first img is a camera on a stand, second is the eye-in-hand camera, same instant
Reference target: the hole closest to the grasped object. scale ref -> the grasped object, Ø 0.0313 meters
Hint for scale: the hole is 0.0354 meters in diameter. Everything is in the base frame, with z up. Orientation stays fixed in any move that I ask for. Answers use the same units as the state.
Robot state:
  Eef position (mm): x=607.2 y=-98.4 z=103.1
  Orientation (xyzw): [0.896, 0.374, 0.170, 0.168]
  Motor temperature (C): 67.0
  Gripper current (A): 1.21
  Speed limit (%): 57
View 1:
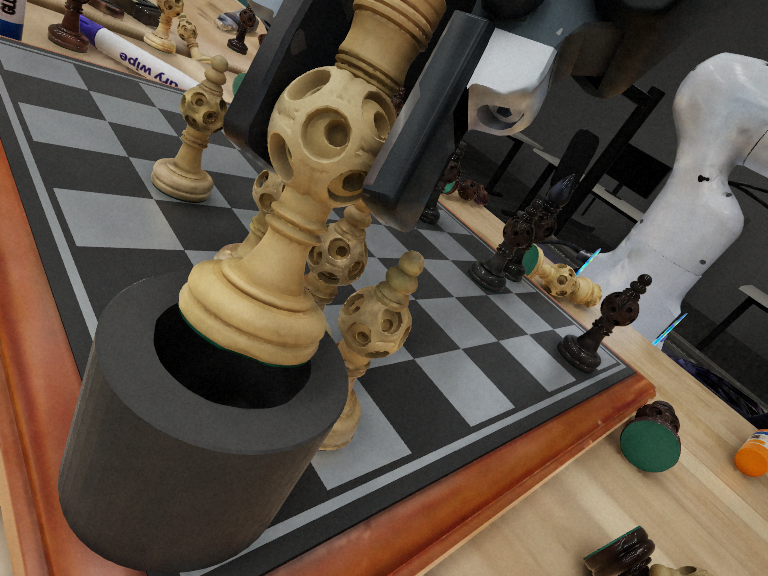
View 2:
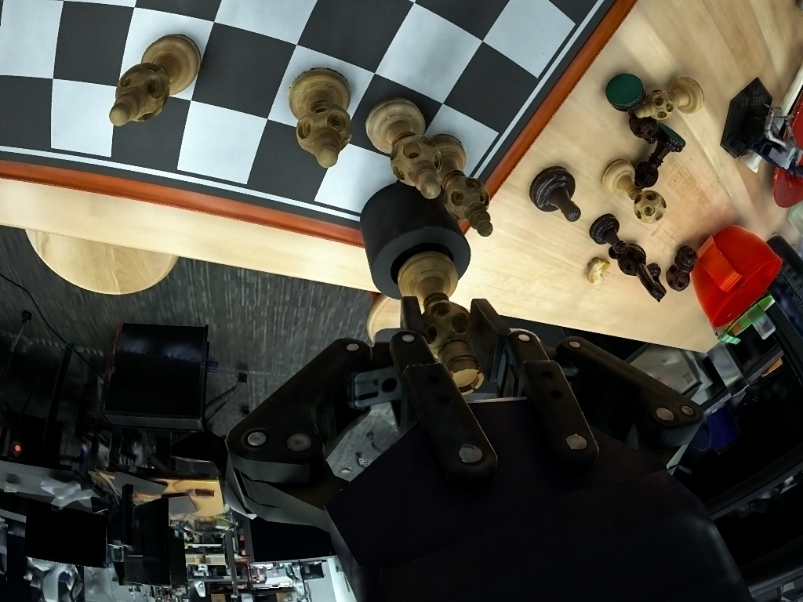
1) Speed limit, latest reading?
57%
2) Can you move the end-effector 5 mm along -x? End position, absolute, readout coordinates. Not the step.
x=602.2 y=-98.4 z=103.1
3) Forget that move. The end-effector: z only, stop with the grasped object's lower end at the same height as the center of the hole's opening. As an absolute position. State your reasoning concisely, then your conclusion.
Now at x=607.2 y=-98.4 z=103.1
Move by x=0.0 y=0.0 z=-6.1
x: 607.2 + 0.0 = 607.2
y: -98.4 + 0.0 = -98.4
z: 103.1 - 6.1 = 97.0
Answer: x=607.2 y=-98.4 z=97.0
